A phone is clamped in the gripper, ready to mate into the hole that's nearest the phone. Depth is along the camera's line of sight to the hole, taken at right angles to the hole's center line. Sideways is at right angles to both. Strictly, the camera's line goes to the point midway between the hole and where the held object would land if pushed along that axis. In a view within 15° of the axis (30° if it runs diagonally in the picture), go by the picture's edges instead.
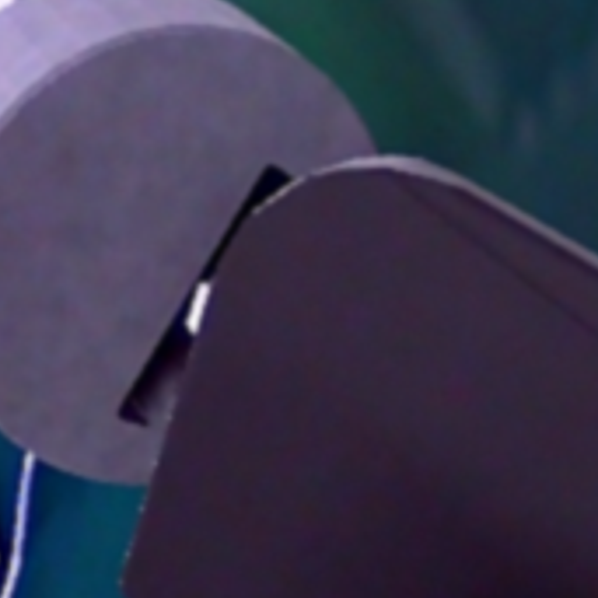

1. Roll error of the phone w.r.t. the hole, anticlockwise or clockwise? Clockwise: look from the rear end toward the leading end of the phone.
Anticlockwise
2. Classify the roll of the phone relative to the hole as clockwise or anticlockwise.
Anticlockwise
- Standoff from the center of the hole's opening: 4.8 mm
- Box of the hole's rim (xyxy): [113, 159, 304, 428]
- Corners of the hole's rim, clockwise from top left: x=269, y=159, x=304, y=188, x=151, y=428, x=113, y=417
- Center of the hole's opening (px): x=204, y=307
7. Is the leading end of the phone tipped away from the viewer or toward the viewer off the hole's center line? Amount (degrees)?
0.6° away
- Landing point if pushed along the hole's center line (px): x=193, y=293
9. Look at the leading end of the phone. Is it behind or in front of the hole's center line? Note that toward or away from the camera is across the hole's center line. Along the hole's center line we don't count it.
In front
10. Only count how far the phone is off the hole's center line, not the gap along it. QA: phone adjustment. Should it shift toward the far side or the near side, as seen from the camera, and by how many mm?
Far side, 4.9 mm
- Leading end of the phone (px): x=202, y=304
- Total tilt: 0.7°
